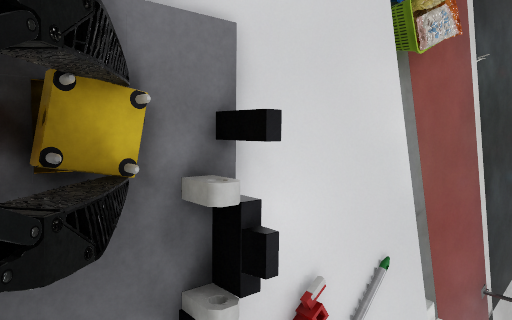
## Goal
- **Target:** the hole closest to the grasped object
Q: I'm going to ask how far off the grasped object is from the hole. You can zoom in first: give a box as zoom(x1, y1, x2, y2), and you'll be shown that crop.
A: zoom(0, 40, 180, 220)
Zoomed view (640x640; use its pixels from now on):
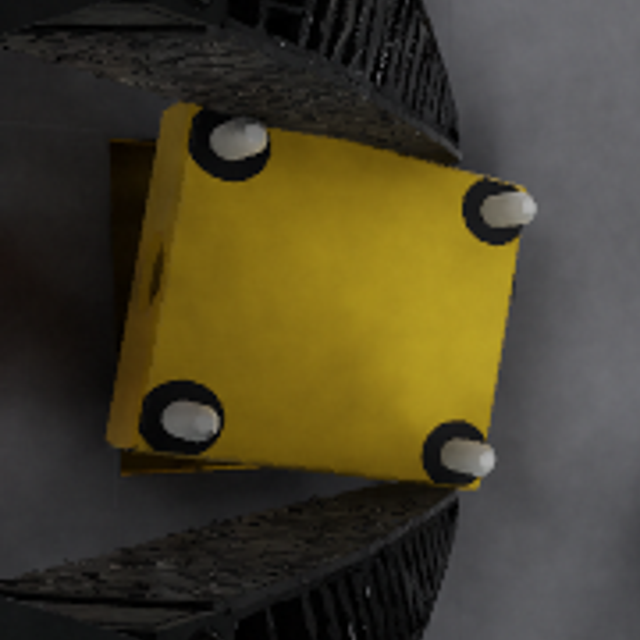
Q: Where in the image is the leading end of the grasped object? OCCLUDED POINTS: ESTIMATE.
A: (307, 308)
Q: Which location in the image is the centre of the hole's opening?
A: (295, 310)
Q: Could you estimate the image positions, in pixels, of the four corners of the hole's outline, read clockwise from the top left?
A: (104, 132), (451, 162), (456, 460), (117, 480)
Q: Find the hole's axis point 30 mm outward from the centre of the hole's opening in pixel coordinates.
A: (361, 310)
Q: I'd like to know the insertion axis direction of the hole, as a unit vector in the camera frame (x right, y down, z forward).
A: [-0.64, -0.07, 0.76]
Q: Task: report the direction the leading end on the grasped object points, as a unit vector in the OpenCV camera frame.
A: [-0.65, -0.06, 0.76]
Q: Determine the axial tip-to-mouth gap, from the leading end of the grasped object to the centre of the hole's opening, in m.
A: 0.0035
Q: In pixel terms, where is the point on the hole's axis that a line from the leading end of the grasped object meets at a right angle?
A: (302, 310)
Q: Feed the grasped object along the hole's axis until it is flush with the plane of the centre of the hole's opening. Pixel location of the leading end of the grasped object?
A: (300, 308)
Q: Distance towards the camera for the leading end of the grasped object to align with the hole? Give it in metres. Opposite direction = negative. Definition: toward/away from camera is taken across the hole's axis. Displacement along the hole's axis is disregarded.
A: 0.0006
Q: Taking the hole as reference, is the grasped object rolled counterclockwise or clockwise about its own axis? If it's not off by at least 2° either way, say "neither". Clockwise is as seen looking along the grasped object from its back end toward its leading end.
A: clockwise
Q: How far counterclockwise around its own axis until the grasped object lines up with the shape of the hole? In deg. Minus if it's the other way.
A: 11
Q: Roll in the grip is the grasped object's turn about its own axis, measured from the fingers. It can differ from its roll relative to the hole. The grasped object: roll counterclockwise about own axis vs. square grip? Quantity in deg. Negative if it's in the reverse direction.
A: -9
